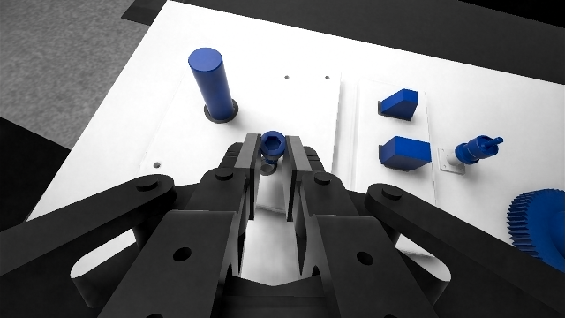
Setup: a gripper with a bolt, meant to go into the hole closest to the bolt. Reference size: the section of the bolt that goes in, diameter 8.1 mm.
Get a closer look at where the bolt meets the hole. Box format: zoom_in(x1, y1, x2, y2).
zoom_in(220, 120, 320, 220)
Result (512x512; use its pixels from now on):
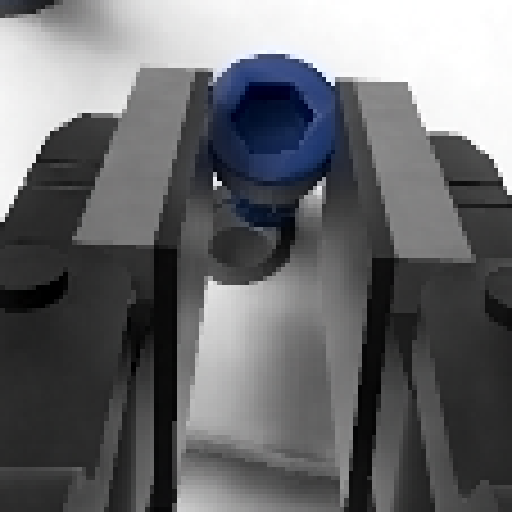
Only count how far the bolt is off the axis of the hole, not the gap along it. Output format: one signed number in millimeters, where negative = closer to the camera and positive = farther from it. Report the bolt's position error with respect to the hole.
4.1
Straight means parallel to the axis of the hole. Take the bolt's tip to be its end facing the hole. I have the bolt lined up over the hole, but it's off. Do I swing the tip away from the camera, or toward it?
Toward the camera.
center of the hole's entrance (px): (241, 232)
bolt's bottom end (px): (265, 195)
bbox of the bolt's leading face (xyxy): [230, 162, 300, 229]
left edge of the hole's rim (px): (202, 229)
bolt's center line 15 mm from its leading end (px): (269, 159)
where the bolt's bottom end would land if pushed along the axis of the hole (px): (265, 201)
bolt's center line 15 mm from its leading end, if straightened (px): (271, 141)
